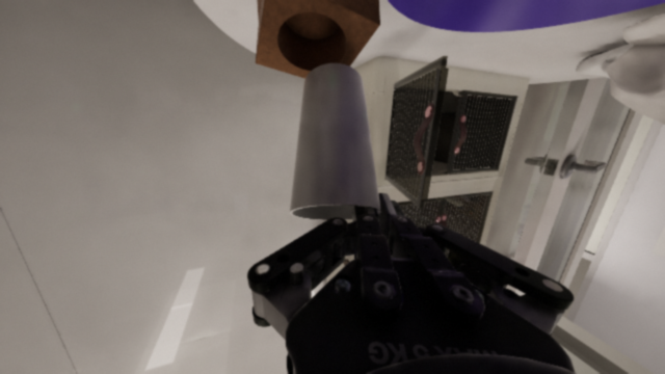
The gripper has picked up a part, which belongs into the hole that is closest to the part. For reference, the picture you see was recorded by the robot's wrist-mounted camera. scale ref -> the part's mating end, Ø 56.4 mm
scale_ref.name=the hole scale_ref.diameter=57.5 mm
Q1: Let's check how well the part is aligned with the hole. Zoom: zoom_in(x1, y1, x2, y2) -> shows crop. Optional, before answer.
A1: zoom_in(150, 0, 500, 350)
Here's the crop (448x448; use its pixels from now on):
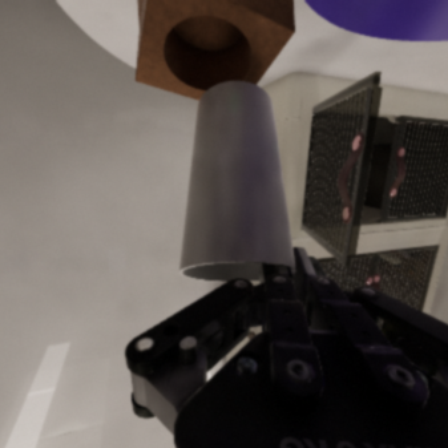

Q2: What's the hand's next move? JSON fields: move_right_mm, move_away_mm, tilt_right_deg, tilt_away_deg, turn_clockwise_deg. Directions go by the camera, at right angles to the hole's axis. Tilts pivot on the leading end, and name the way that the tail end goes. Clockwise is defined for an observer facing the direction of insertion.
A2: {"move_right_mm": -18.4, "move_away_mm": -13.2, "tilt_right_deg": 0, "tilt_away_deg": 6, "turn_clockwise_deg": 0}
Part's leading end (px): (235, 112)
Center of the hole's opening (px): (208, 59)
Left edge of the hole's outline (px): (164, 57)
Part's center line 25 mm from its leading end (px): (235, 143)
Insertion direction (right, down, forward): [0.00, -0.98, 0.19]
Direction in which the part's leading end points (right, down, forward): [-0.01, -0.96, 0.29]
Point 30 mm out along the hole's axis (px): (207, 99)
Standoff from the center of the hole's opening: 29.3 mm
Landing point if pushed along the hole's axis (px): (235, 75)
